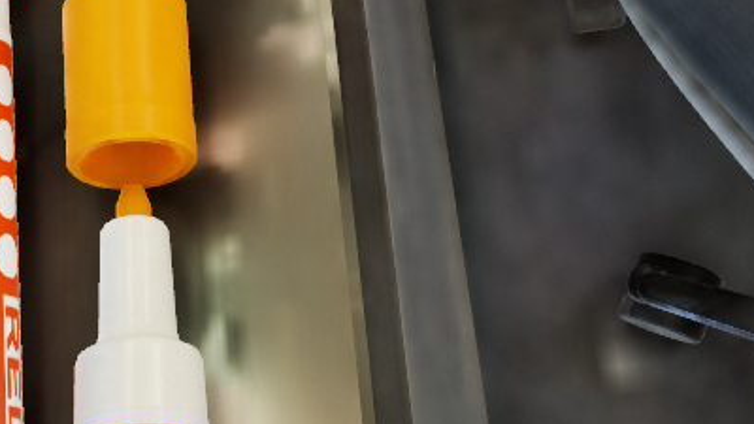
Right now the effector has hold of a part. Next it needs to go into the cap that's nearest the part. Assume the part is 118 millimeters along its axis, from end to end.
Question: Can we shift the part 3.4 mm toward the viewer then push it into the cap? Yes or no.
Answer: No. Tilt the part's back end 3° away from the viewer, pivoting on its leading end. Then make that move, and guide it straight in.
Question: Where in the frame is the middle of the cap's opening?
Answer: [132, 164]
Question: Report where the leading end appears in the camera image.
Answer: [132, 186]
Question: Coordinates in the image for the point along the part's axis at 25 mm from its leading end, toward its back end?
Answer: [139, 358]
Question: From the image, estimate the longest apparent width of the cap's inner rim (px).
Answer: 101 px
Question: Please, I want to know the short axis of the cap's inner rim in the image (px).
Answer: 42 px
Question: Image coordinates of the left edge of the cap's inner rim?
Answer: [80, 166]
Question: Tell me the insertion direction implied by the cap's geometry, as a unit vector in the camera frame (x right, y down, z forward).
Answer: [-0.04, -0.92, 0.39]
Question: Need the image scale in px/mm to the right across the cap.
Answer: 7.3
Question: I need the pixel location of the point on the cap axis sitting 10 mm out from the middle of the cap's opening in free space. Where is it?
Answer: [135, 232]
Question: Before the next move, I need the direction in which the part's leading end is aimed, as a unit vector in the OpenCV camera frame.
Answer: [-0.02, -0.90, 0.44]
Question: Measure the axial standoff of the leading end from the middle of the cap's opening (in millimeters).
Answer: 1.8 mm
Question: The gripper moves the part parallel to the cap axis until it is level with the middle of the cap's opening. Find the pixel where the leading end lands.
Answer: [132, 174]
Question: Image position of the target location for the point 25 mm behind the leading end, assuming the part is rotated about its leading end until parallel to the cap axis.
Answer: [141, 361]
